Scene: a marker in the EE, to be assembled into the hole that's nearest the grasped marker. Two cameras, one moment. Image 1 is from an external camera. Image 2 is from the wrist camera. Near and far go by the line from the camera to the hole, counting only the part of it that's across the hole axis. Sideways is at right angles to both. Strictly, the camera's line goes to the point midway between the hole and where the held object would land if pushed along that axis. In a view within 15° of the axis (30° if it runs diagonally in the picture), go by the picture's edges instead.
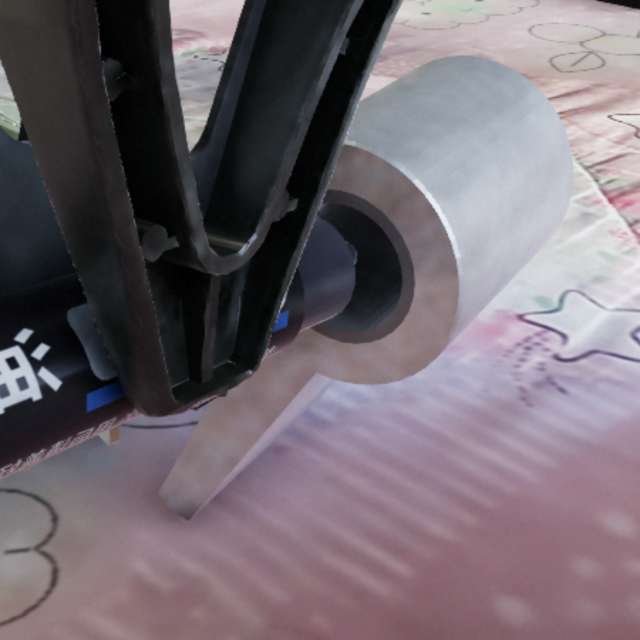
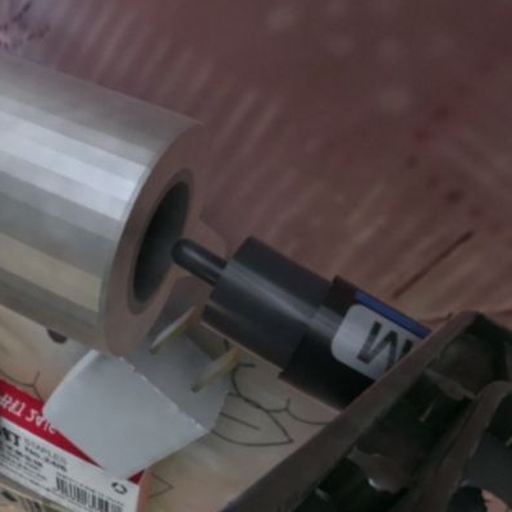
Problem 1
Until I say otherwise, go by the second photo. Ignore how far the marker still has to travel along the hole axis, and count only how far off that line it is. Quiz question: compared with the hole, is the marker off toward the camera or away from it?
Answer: Toward it
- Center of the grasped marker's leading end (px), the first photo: x=350, y=252
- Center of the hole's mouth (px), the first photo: x=340, y=268
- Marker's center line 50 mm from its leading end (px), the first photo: x=12, y=382
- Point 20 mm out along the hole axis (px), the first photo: x=253, y=337
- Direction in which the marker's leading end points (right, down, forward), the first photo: [0.54, -0.35, 0.76]
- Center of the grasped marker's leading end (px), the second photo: x=173, y=245
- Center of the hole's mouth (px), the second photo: x=162, y=242
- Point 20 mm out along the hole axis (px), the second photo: x=311, y=299
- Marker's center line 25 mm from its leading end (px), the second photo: x=359, y=355
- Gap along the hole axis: 0.003 m
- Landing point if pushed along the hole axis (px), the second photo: x=153, y=237
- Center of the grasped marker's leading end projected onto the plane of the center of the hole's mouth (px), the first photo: x=360, y=244

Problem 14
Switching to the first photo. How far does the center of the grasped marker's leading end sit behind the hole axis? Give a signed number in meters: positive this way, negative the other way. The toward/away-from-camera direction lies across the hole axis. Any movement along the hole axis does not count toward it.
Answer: -0.004
